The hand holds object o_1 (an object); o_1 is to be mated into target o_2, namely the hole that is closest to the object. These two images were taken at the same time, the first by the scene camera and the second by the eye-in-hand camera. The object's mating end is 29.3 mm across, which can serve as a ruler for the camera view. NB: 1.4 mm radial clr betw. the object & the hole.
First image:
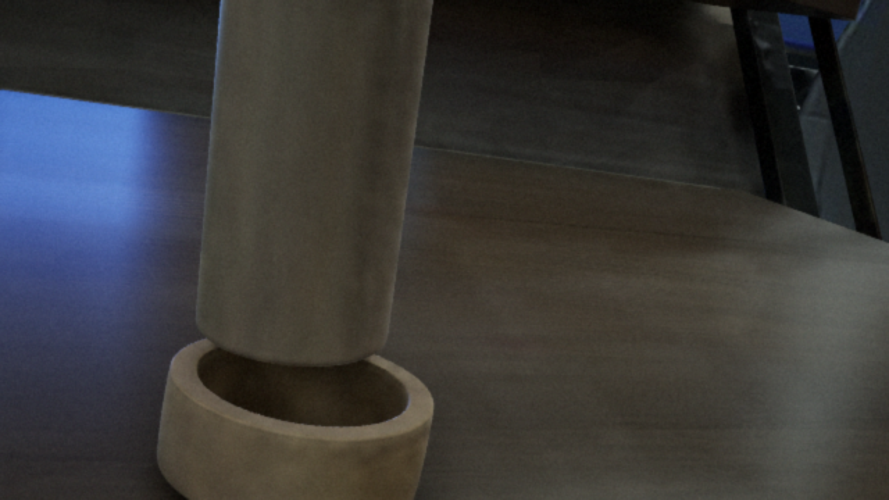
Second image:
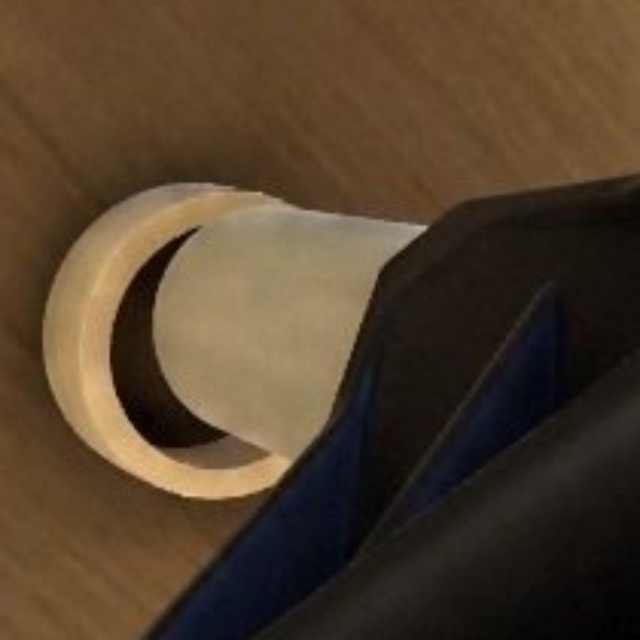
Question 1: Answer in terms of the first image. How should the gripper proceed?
Tilt the object's back end 3 deg right and 3 deg away from the camera, pivoting on its leading end. Move the object 3.3 mm right and 3.0 mm towards the camera. Then push it straight in.
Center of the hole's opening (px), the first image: (305, 379)
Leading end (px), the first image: (292, 329)
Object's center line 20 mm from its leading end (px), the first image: (306, 204)
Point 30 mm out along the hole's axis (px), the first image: (340, 190)
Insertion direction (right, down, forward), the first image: [-0.20, 0.95, 0.22]
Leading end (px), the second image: (262, 320)
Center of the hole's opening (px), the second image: (230, 346)
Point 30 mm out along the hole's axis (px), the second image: (335, 385)
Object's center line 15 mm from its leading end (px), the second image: (306, 334)
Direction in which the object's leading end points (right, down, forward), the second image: [-0.44, -0.09, 0.89]
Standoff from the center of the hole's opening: 6.6 mm
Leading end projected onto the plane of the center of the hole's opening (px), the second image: (240, 313)
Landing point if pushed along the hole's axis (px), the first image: (285, 369)
